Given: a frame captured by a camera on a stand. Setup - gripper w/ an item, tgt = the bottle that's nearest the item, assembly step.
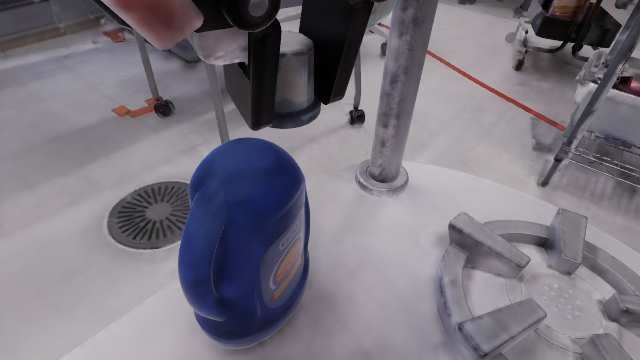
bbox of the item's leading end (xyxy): [245, 90, 320, 129]
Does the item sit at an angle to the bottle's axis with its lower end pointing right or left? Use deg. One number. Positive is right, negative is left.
0
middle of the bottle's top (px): [244, 153]
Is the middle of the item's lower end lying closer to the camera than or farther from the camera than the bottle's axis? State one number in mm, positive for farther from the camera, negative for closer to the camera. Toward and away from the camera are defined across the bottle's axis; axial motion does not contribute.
-6.1
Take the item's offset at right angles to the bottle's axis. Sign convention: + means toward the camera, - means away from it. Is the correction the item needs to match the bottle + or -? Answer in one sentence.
The correction is -.
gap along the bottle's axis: 22.8 mm
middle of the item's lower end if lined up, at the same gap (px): [238, 101]
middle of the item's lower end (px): [283, 108]
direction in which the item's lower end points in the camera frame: [-0.06, 0.74, 0.68]
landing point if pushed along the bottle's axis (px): [284, 160]
